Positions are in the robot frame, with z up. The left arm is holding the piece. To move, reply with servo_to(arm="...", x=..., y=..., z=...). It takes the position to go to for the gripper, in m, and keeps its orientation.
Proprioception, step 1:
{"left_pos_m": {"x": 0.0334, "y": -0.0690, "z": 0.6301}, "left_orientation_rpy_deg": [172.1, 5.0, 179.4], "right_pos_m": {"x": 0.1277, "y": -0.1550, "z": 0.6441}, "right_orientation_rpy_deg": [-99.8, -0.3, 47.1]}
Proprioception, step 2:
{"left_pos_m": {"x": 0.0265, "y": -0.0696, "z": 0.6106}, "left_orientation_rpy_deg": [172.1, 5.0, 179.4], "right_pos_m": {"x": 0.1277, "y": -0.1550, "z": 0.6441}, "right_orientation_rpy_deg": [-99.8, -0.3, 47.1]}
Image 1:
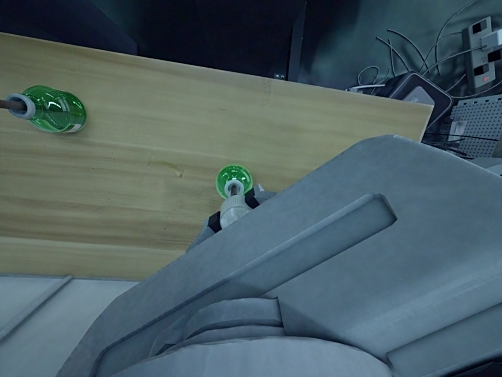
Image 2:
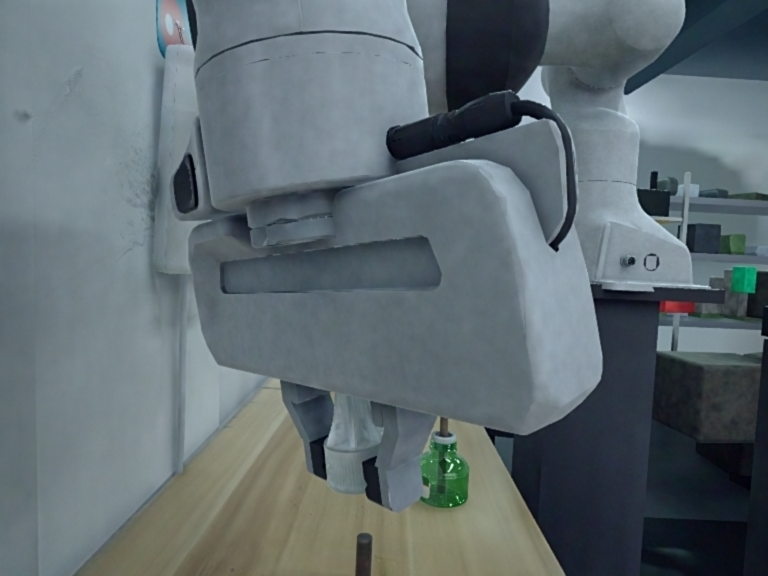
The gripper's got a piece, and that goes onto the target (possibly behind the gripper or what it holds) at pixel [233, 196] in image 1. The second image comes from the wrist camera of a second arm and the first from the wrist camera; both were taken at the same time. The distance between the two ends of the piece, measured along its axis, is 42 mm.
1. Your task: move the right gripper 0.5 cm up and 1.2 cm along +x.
servo_to(arm="right", x=0.1397, y=-0.1550, z=0.6491)
